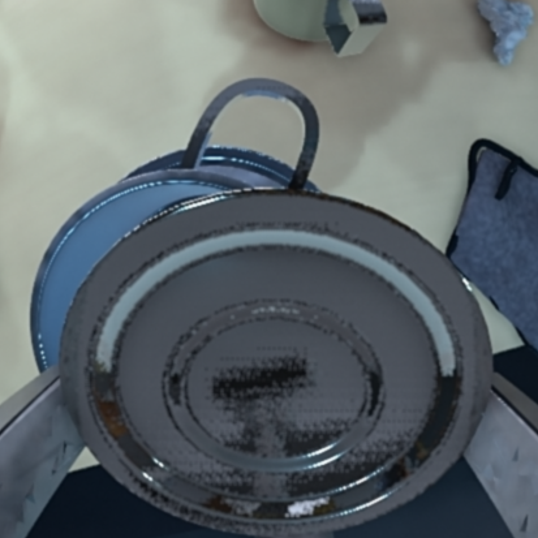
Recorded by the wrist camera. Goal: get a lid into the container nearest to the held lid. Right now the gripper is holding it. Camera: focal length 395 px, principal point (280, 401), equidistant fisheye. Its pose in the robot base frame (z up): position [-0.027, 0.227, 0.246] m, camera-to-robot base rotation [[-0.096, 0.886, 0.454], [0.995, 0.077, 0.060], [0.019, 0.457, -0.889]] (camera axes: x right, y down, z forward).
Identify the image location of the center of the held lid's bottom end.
(274, 395)
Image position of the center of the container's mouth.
(175, 345)
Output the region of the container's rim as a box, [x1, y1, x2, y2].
[39, 184, 334, 472]
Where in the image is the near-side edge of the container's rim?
(221, 187)
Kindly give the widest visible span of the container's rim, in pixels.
299 px
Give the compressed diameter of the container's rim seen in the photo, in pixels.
284 px
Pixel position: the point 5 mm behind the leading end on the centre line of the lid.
(274, 414)
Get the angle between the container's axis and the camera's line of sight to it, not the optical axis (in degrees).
23°
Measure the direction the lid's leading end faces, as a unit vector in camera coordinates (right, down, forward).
[0.01, -0.65, 0.76]
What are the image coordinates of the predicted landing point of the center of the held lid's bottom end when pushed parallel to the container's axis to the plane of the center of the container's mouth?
(274, 368)
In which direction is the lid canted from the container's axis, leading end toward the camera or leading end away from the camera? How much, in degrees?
Toward, 13°
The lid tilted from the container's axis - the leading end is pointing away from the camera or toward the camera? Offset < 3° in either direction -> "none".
Toward
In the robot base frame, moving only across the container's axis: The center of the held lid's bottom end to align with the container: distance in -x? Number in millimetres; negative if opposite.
3.6
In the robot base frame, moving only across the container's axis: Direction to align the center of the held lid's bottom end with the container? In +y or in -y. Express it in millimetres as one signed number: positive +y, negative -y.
-20.6
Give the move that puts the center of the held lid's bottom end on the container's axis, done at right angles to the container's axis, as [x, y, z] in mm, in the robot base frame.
[-3.6, -20.6, 0.0]
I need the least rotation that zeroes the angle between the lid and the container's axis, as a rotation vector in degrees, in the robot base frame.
[0, -14, 0]
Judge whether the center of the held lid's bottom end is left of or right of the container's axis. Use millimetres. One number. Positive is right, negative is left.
20.9
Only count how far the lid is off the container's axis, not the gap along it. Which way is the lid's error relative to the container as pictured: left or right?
Right
